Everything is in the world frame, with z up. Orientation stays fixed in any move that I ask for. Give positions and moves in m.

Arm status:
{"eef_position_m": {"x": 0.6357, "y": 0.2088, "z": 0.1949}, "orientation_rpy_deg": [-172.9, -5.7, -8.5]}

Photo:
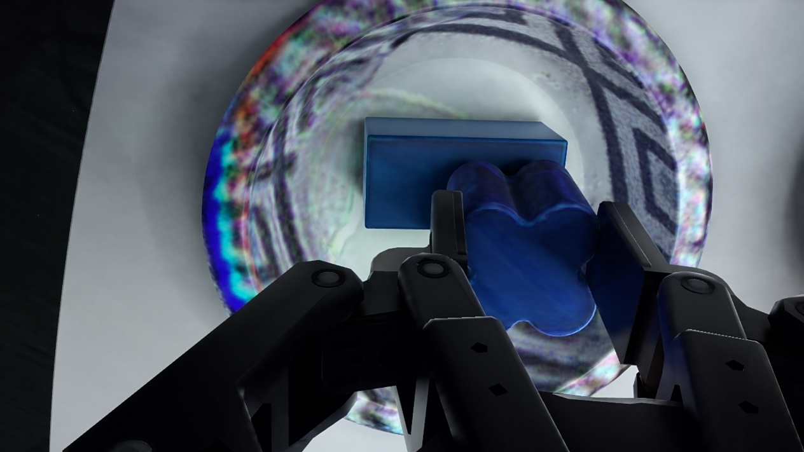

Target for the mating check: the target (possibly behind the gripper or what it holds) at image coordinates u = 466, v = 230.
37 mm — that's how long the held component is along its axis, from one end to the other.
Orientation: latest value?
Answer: [-172.9, -5.7, -8.5]
